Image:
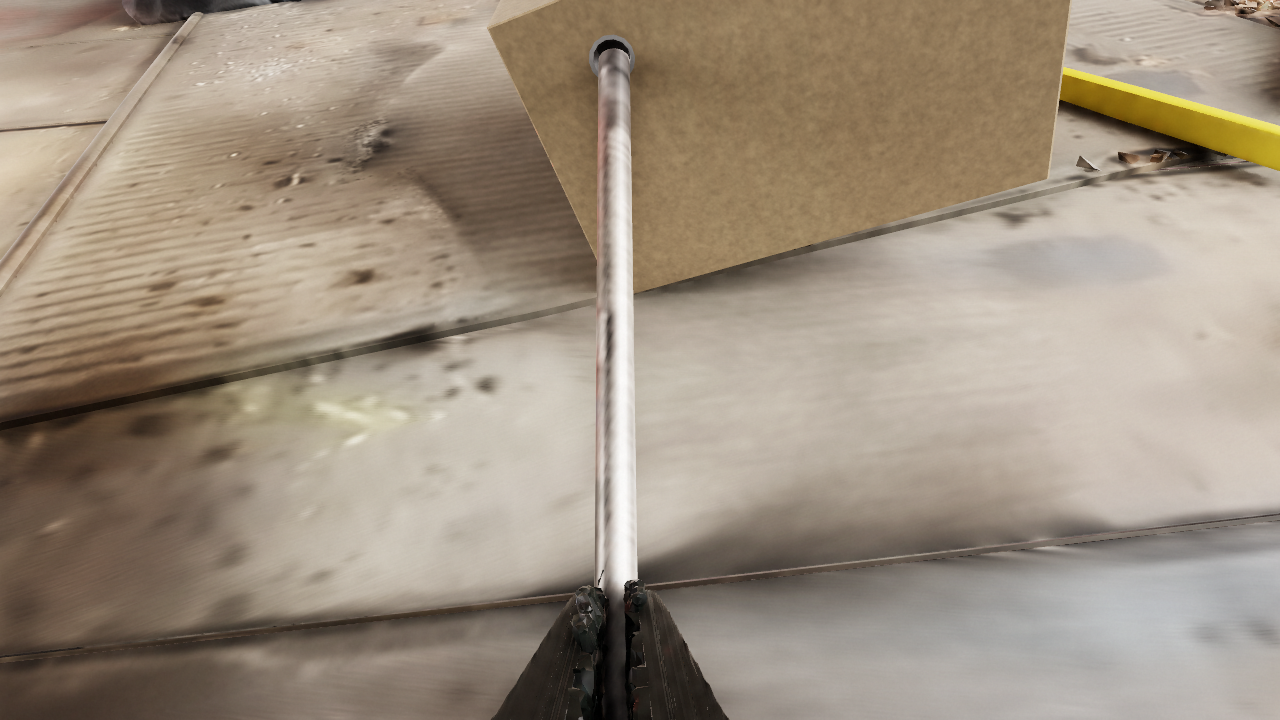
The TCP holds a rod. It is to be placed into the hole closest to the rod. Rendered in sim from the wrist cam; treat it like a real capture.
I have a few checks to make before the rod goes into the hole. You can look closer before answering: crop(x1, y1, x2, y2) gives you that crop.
crop(530, 10, 690, 170)
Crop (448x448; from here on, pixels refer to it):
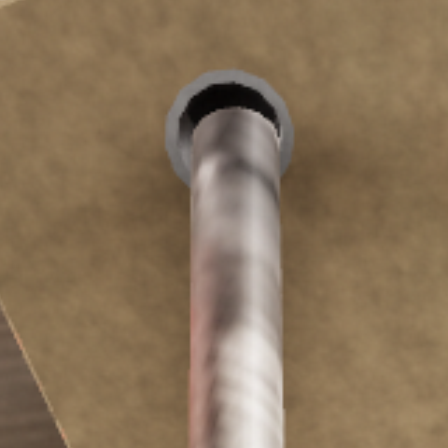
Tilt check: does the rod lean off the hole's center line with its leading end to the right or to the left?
Left
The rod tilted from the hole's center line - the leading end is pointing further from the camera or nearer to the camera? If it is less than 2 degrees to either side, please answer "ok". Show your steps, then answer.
Leading end at [235, 143]
20 mm back along its center line: [236, 352]
If it were straight, that would be at [230, 247]
The difference has a component of 115.1 px further from the camera
At about 13.82 px/mm, that's 115.1 / 13.82 = 8.3 mm
Its back end leans asin(8.3 / 20) = 25° that way, so its leading end points nearer to the camera
=> Nearer
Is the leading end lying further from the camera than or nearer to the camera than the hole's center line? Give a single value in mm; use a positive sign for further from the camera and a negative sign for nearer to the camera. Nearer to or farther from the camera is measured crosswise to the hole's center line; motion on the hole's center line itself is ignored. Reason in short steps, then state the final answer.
Leading end at [235, 143], hole at [229, 138]
Gap along the axis ≈ 2.3 mm
Pushed straight in, it lands at [235, 132]
Its miss has a component of 6.3 px nearer to the camera
Scale that way ≈ 13.4 px/mm
Offset = 6.3 / 13.4 = 0.5 mm
=> -0.5
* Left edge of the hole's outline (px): [176, 133]
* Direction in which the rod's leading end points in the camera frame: [-0.02, -0.93, 0.35]
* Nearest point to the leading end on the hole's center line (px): [228, 148]
